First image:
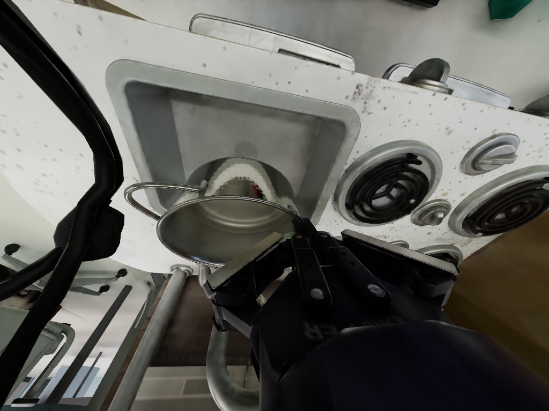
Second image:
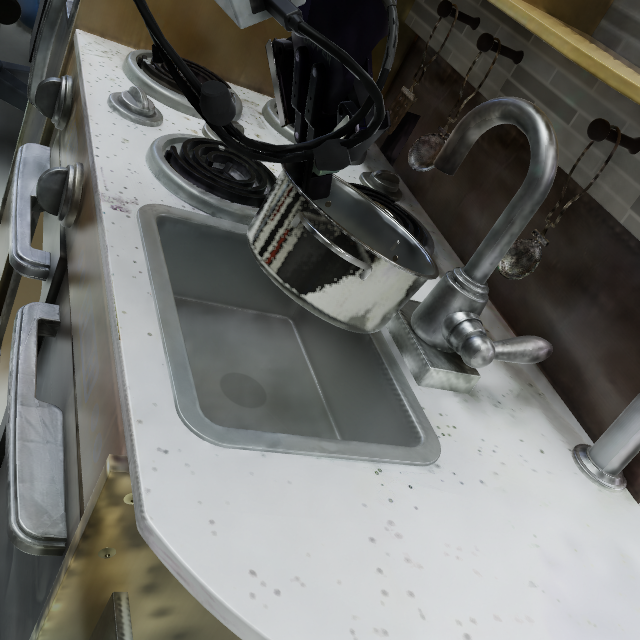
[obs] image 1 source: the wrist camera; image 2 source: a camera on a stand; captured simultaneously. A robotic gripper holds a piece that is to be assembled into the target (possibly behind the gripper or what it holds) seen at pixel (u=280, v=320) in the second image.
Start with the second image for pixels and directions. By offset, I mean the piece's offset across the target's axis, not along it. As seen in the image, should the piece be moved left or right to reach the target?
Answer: Left
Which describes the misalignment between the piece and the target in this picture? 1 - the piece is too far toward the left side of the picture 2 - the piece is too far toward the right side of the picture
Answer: 2
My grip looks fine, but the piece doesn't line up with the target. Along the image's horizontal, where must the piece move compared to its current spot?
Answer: To the left of it.
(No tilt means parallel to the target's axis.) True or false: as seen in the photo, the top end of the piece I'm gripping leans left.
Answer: False
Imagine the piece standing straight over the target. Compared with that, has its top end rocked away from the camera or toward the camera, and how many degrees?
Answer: Away from the camera, 8.8 degrees.
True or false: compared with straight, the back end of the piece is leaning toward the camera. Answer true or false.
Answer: false
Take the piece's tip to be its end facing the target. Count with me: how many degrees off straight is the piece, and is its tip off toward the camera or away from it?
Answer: 8.8 degrees, toward the camera.
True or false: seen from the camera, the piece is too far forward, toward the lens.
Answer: False
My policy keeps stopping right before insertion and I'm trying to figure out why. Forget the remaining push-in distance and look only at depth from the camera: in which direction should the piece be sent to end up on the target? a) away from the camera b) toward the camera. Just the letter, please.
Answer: b
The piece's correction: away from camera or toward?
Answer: Toward the camera.
